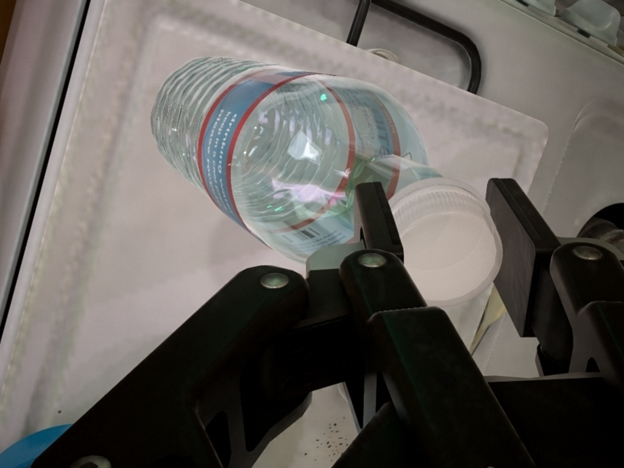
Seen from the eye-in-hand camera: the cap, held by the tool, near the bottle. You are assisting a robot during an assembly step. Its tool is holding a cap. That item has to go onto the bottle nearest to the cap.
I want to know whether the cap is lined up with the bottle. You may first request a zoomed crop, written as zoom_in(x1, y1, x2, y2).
zoom_in(310, 140, 530, 360)
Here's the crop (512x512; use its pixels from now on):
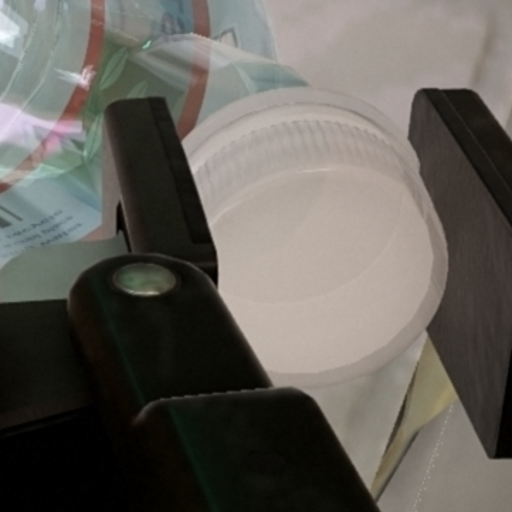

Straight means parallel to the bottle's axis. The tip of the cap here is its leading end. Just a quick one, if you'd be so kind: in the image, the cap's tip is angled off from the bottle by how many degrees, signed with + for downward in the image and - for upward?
-22.3°

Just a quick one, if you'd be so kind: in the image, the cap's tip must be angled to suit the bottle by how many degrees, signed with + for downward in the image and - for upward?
+22.3°

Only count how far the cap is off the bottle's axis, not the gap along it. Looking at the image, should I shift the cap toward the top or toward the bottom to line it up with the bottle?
Shift it toward the top of the image.

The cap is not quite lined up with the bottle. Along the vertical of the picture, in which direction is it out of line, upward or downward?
Downward

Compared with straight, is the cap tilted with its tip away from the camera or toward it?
It's tilted with its tip away from the camera.

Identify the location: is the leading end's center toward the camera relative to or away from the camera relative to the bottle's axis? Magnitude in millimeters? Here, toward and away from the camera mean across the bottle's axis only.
4 mm toward

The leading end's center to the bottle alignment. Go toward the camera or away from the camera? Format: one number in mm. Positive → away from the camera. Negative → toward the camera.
+4
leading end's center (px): (287, 208)
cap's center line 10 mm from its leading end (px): (305, 258)
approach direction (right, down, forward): [-0.42, -0.26, 0.87]
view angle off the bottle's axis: 36.1°
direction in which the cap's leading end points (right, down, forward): [-0.02, -0.51, 0.86]
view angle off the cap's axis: 31.9°
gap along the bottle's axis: 16 mm
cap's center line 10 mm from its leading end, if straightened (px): (344, 234)
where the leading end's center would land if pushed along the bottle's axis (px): (209, 172)
